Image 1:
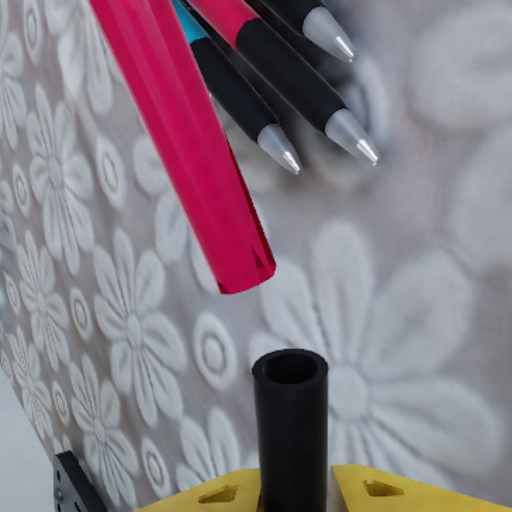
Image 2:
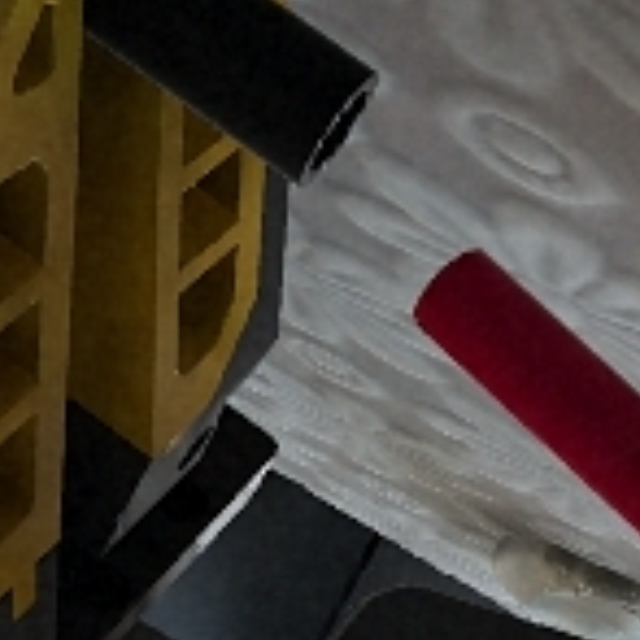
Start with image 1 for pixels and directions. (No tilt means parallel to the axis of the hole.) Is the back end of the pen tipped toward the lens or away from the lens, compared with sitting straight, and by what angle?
Away from the lens, 7°
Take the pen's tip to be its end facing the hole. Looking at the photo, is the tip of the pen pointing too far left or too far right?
It's pointing too far right.
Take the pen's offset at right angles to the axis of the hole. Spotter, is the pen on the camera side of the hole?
Yes
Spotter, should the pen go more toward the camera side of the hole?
No
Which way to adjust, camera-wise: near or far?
Far.
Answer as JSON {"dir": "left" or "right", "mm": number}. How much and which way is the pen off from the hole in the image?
{"dir": "left", "mm": 4.6}
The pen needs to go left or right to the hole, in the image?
Right
